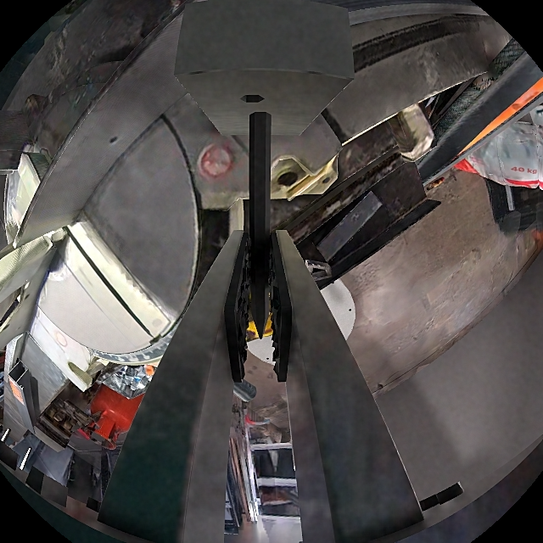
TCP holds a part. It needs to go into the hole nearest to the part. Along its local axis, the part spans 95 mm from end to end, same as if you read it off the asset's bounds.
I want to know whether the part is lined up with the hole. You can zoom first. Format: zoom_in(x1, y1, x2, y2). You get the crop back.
zoom_in(180, 40, 350, 210)
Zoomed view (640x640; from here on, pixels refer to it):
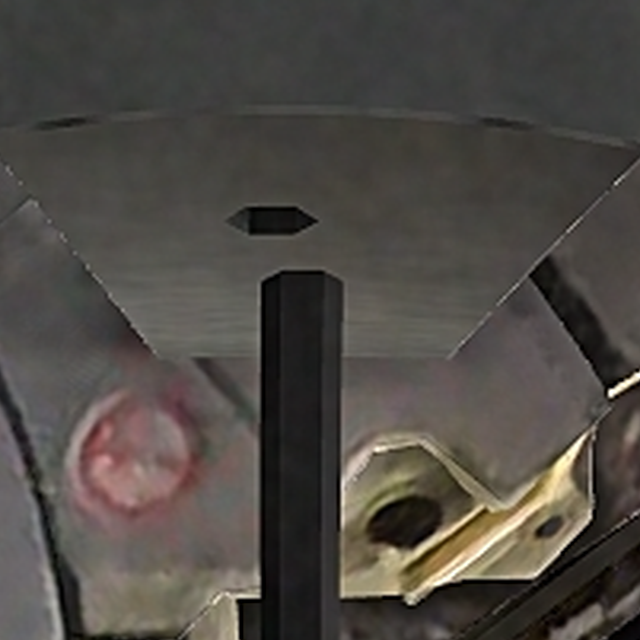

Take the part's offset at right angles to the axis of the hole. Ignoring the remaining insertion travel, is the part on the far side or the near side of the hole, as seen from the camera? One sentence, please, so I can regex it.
It is on the near side.

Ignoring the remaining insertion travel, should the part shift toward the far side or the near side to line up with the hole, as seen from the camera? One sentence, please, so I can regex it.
It should shift toward the far side.

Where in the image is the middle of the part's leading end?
(302, 278)

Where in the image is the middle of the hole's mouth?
(271, 221)

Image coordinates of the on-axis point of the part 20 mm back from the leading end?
(300, 474)

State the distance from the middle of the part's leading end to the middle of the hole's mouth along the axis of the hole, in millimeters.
10

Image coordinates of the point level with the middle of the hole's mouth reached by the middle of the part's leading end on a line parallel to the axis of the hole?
(304, 191)

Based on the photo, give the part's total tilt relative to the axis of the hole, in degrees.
1
